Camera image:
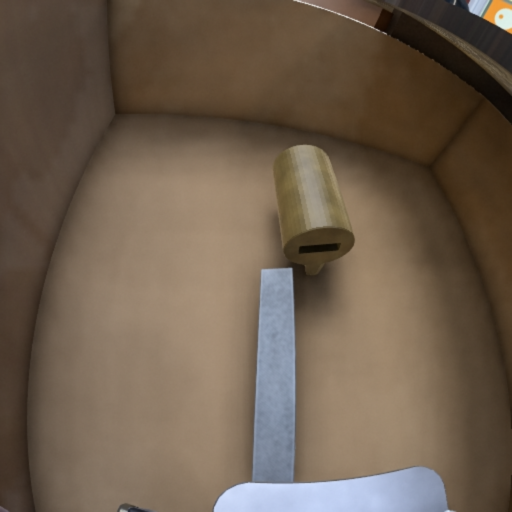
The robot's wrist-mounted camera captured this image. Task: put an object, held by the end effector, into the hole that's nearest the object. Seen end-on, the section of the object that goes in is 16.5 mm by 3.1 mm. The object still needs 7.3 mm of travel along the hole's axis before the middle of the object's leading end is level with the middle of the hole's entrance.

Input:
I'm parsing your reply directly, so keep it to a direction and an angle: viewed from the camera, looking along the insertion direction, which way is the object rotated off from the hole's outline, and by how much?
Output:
counterclockwise 6°
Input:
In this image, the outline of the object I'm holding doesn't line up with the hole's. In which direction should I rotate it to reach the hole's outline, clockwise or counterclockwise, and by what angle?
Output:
Clockwise, 6°.
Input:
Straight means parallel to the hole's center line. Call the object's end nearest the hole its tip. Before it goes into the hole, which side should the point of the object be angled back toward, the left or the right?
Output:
It should be angled back toward the left.
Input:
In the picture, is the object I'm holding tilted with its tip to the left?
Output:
No
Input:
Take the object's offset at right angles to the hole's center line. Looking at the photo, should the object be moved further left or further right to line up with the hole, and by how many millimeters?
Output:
Further right, 22.4 mm
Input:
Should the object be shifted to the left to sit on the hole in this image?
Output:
No
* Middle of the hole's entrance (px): (319, 248)
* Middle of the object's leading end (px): (276, 269)
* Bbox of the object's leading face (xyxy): [260, 267, 292, 271]
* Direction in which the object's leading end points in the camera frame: [0.03, -0.88, 0.48]
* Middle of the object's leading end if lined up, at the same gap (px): (322, 261)
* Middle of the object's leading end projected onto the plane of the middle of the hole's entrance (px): (275, 256)
